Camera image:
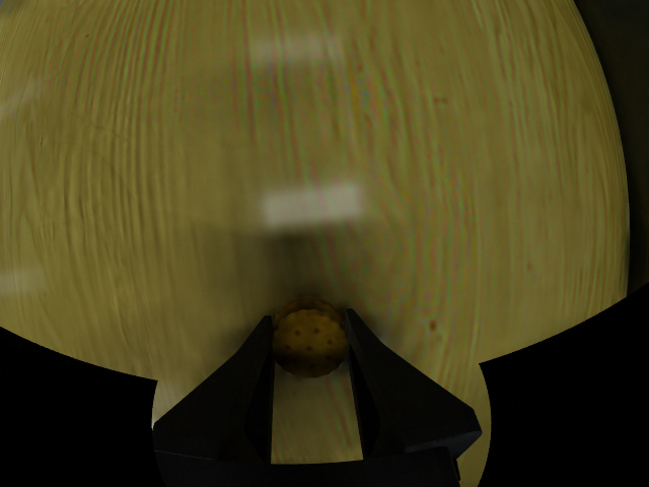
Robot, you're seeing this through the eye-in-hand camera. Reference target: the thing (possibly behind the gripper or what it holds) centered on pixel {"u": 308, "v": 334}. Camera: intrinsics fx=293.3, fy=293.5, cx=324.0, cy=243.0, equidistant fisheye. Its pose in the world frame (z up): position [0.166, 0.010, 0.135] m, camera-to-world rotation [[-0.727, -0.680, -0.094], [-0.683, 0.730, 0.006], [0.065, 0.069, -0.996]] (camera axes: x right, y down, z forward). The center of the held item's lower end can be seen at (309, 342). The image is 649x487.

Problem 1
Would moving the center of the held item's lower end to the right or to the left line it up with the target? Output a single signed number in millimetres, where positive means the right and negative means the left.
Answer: -0.4
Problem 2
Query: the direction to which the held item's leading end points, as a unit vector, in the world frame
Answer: [0.09, -0.07, -0.99]
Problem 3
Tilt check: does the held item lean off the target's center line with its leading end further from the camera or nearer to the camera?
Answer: Nearer
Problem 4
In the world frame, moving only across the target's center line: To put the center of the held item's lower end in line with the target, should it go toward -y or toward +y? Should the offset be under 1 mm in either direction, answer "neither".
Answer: -y
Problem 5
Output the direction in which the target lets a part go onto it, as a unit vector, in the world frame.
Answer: [0.00, 0.00, -1.00]
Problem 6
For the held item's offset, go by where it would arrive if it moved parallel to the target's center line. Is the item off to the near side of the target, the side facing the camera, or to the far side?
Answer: far
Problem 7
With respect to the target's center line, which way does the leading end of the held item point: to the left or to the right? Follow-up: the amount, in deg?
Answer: 0.8° left
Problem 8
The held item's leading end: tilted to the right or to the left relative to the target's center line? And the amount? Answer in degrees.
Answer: 0.8° left
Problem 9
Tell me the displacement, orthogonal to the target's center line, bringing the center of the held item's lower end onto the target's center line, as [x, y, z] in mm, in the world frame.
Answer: [2.1, -1.5, 0.0]
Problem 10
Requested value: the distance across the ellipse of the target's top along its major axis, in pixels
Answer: 73
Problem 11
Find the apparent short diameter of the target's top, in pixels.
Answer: 66
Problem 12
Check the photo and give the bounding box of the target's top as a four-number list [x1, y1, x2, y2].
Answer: [271, 299, 344, 365]
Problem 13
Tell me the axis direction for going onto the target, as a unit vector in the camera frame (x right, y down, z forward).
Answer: [-0.06, -0.07, 1.00]
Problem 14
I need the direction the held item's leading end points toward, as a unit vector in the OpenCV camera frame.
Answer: [-0.08, -0.18, 0.98]
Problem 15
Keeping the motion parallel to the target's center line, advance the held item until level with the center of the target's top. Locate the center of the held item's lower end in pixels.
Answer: (309, 339)
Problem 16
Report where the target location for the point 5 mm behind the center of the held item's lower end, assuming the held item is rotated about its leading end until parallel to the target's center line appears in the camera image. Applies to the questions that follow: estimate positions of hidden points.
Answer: (310, 346)
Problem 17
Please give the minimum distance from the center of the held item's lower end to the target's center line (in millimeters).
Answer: 2.6
